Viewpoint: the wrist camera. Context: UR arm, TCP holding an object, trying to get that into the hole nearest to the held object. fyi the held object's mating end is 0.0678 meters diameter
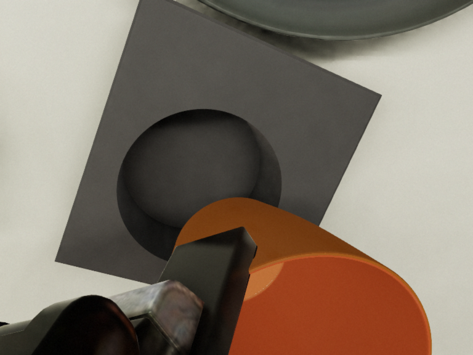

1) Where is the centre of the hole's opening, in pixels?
(202, 192)
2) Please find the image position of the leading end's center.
(232, 252)
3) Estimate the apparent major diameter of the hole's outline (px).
166 px
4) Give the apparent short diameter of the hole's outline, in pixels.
154 px
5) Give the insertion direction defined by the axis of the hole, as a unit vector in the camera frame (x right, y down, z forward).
[-0.19, -0.31, 0.93]
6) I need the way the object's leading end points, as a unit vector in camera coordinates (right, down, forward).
[-0.22, -0.28, 0.93]
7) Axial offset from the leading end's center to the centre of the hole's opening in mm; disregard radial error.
3.5 mm
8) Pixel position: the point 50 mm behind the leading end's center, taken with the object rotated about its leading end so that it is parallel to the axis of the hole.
(260, 326)
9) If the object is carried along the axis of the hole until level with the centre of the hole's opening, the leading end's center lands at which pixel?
(231, 248)
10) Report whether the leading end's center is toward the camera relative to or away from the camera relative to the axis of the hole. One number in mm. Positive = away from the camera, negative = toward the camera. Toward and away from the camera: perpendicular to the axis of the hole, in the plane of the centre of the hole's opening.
29.9
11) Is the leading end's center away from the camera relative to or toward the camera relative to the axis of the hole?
away
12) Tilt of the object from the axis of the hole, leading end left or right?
left
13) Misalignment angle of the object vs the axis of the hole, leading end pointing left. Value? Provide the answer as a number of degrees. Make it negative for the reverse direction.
2
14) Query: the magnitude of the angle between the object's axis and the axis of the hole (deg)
3 degrees
